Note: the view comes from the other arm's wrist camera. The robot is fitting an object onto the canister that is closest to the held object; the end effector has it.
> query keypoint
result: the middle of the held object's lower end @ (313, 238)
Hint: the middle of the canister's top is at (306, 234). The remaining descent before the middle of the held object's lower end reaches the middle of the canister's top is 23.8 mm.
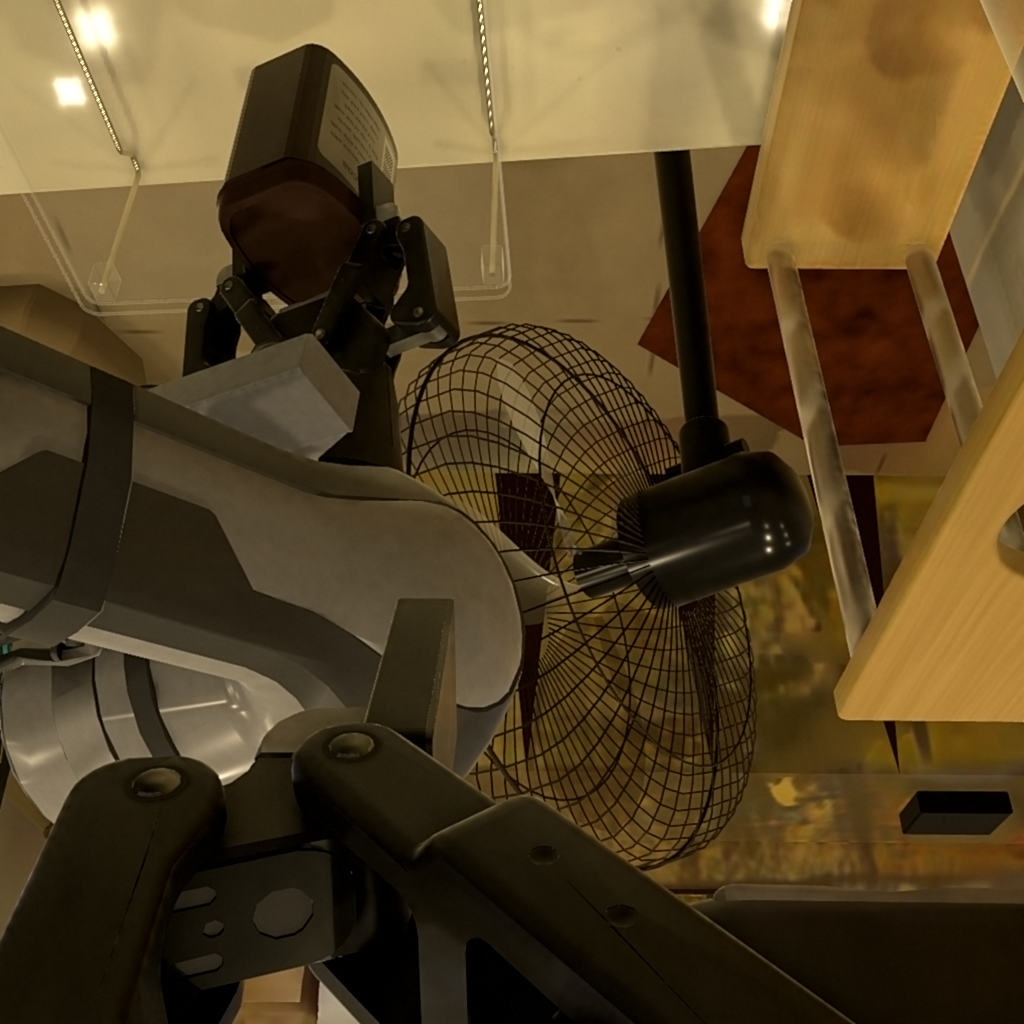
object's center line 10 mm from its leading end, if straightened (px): (311, 252)
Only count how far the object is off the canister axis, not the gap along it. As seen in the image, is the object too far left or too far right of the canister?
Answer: Too far right
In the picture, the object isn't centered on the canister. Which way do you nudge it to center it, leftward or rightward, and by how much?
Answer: Leftward, 3.9 mm
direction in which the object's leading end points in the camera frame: [-0.05, -0.86, 0.50]
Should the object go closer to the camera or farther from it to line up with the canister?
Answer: Farther
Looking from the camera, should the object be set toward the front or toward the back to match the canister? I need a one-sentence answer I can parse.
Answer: It should be set toward the back.
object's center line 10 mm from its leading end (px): (312, 253)
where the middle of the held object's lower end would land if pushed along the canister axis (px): (318, 207)
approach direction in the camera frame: [0.01, -0.82, 0.58]
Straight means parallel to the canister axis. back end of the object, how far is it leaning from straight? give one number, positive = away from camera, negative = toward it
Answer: +4°
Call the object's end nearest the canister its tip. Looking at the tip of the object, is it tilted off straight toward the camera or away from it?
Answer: Toward
